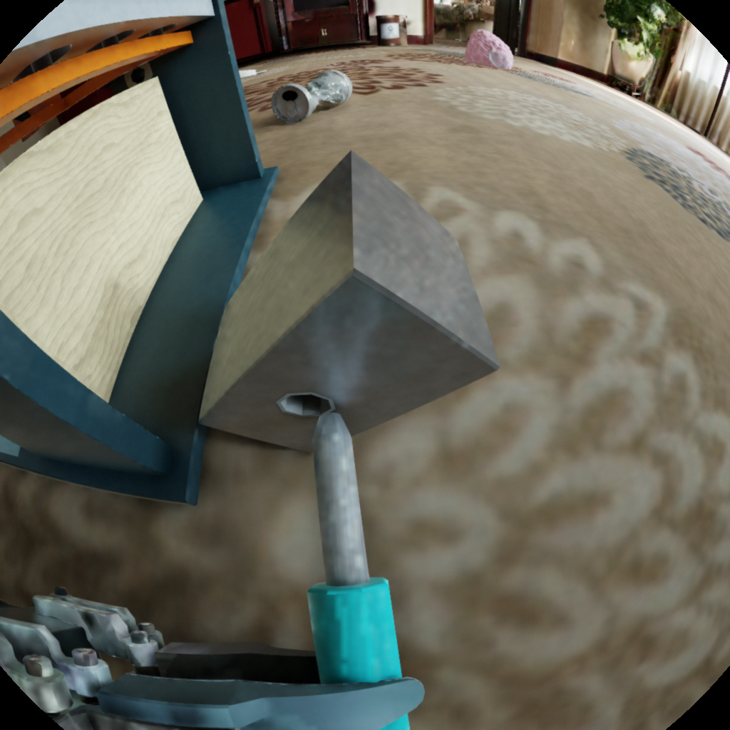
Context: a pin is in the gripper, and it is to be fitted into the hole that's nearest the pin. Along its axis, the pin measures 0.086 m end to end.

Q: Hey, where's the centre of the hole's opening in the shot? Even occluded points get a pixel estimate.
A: [306, 405]

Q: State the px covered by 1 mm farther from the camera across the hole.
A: 1.7

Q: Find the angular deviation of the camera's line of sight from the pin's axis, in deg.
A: 68°

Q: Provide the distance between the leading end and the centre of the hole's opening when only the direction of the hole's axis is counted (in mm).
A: 1.8 mm

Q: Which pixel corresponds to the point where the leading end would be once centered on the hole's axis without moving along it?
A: [305, 412]

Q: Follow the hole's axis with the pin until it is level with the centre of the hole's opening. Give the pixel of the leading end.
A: [330, 409]

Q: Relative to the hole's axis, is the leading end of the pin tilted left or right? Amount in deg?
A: Left, 5°

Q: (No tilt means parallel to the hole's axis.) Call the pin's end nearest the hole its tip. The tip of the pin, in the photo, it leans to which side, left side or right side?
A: left

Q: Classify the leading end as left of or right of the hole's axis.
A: Right

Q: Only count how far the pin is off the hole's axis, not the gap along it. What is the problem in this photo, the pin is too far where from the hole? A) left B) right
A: B

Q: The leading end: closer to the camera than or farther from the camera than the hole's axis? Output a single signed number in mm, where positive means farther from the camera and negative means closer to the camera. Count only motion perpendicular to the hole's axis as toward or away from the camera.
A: 1.6
